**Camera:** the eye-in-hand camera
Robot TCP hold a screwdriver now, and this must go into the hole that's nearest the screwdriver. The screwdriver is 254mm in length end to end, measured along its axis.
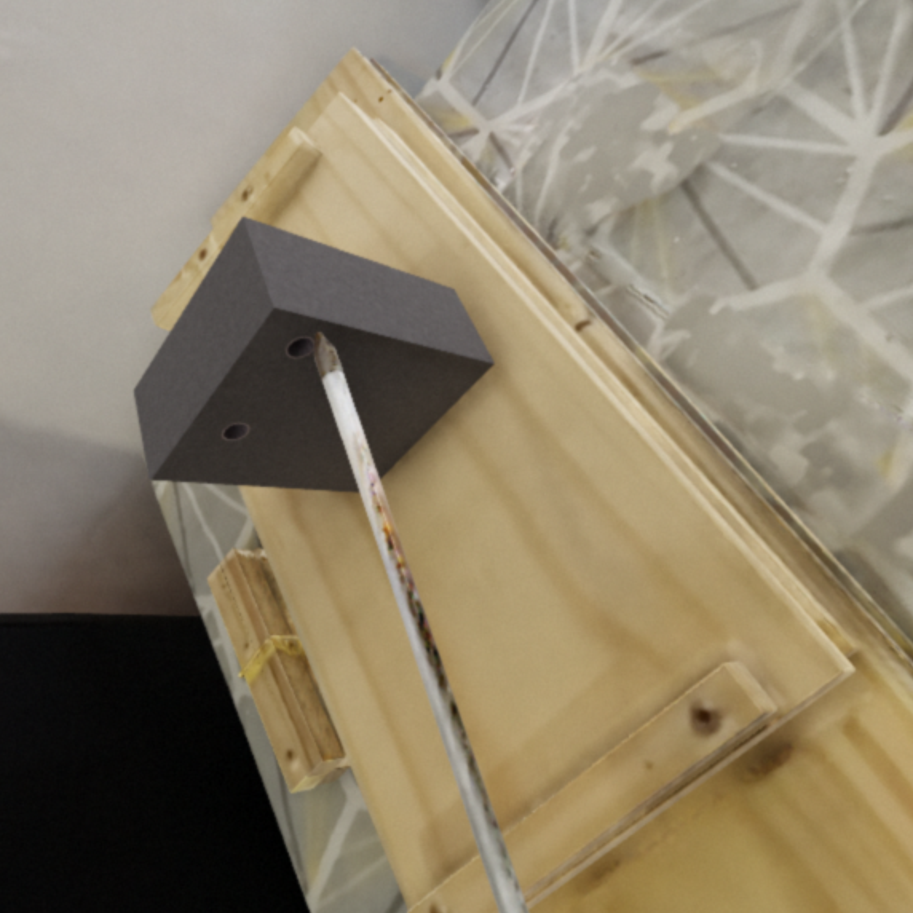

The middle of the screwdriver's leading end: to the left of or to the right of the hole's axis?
Right

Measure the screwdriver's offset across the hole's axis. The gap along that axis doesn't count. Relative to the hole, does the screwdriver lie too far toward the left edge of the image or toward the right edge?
It lies too far toward the right edge.

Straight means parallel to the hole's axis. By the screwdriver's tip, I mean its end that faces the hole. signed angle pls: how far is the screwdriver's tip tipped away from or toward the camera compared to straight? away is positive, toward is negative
-4.6°

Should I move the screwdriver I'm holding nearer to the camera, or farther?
I should move it farther.

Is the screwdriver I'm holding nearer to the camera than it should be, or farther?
It's nearer than it should be.

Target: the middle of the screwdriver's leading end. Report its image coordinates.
(317, 333)

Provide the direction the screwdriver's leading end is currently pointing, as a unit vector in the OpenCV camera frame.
[-0.36, -0.80, 0.47]

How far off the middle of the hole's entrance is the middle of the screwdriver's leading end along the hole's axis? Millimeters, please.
4.7 mm

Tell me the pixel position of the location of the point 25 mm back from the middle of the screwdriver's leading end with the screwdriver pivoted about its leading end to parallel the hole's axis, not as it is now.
(349, 416)

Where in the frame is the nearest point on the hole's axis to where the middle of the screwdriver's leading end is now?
(305, 361)

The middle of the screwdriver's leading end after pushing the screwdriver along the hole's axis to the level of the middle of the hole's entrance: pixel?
(312, 319)

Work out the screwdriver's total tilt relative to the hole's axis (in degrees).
4.7
